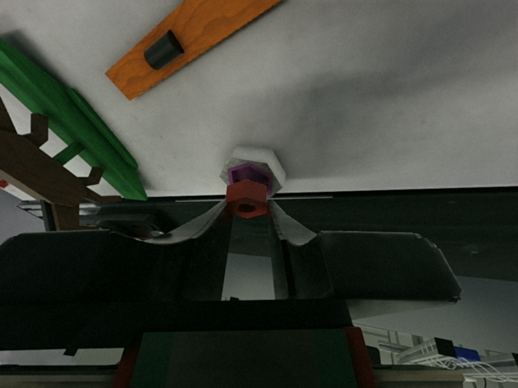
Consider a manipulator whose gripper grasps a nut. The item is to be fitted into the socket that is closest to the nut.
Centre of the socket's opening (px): [250, 181]
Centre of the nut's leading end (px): [247, 191]
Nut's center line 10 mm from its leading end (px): [246, 203]
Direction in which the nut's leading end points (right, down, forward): [0.00, -0.85, 0.52]
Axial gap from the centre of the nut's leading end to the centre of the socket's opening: 1.06 cm
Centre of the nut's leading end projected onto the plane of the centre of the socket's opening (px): [250, 181]
